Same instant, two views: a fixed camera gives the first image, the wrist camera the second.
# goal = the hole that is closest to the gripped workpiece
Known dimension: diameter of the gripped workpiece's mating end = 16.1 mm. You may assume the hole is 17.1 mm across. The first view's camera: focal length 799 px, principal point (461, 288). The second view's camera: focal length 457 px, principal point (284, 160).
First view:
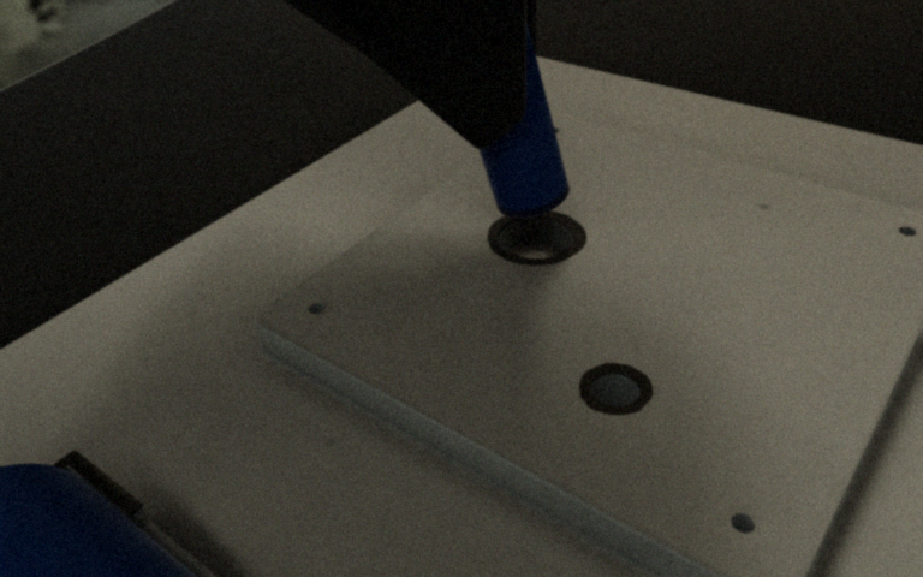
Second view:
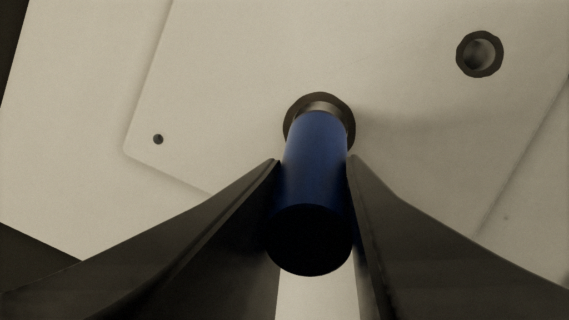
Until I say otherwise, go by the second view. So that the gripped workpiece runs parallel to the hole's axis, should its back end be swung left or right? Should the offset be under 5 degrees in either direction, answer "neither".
neither

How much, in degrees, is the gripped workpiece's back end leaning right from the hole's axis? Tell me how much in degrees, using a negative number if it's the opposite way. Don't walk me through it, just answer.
+1

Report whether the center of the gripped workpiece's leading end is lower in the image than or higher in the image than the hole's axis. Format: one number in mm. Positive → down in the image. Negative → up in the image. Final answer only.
0

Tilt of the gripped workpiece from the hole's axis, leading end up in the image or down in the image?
up

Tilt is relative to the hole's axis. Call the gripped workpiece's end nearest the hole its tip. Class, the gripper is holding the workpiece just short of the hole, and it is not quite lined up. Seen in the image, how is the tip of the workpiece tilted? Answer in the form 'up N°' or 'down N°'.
up 14°
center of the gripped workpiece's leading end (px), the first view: (533, 198)
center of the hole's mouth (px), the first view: (535, 236)
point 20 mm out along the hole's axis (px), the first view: (535, 157)
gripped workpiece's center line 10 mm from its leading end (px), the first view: (522, 158)
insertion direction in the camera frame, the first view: [0.06, 0.78, 0.62]
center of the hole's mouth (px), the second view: (319, 129)
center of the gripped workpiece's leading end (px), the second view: (317, 136)
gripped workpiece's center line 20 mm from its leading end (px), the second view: (314, 168)
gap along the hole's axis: 10 mm
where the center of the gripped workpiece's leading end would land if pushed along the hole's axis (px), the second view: (319, 131)
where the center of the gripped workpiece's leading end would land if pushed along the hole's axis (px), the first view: (533, 236)

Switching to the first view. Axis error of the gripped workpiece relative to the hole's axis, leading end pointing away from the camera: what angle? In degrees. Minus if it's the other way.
-1

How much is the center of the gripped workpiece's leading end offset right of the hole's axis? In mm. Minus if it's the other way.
0

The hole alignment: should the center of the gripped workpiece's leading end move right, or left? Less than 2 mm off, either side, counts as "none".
none
